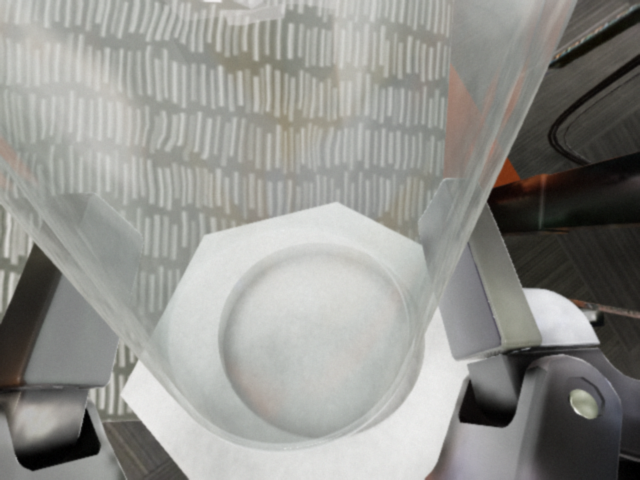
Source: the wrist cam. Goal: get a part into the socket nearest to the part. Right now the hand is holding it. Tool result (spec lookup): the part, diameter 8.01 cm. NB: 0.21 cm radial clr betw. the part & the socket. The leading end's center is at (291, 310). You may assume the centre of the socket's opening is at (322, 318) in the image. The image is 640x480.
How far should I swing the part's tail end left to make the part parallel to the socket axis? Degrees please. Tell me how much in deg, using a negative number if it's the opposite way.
-2
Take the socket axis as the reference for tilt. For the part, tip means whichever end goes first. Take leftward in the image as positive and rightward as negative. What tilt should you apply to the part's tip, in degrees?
2°
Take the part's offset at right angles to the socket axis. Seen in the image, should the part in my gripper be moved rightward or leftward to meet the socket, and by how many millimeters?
Rightward, 11.6 mm
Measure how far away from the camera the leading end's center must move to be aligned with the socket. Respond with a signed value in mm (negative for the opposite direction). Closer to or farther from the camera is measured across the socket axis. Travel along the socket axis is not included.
9.0
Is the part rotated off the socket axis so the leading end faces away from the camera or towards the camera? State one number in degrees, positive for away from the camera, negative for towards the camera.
-3
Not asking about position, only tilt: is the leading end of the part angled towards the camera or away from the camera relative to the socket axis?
towards
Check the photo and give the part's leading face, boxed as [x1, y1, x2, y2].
[166, 229, 412, 454]
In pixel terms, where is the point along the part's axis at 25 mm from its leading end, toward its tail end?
(286, 261)
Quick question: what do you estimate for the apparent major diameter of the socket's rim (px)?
207
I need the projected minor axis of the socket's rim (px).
195
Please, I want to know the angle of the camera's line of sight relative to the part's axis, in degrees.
32
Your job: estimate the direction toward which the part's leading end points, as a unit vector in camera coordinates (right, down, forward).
[-0.01, 0.71, 0.70]
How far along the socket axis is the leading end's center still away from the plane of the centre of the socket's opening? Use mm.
22.8 mm
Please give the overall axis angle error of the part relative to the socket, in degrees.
4
